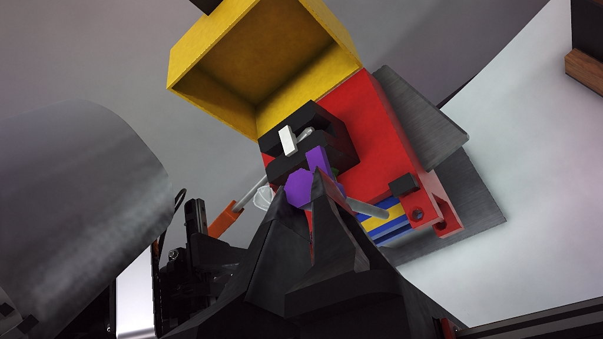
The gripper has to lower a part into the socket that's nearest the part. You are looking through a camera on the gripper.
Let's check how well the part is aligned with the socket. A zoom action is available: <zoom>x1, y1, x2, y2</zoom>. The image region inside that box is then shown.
<zoom>350, 160, 450, 260</zoom>
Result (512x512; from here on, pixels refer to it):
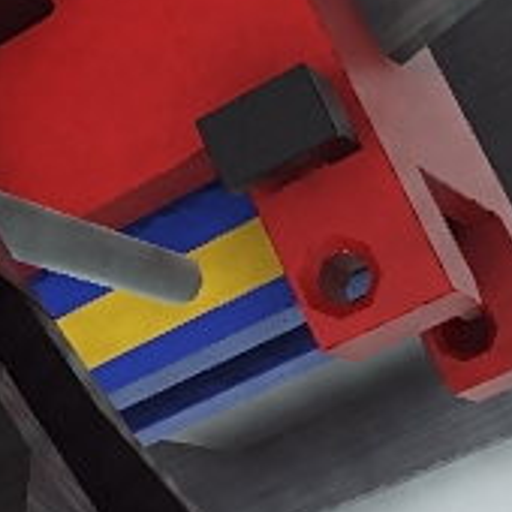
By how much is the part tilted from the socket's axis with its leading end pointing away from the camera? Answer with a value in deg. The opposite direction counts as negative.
+2
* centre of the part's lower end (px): [194, 284]
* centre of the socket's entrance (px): [338, 276]
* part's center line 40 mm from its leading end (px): [46, 238]
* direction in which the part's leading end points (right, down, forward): [0.58, 0.23, 0.78]
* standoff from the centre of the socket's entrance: 43 mm
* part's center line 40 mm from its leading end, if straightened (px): [39, 231]
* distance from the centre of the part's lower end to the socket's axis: 8 mm
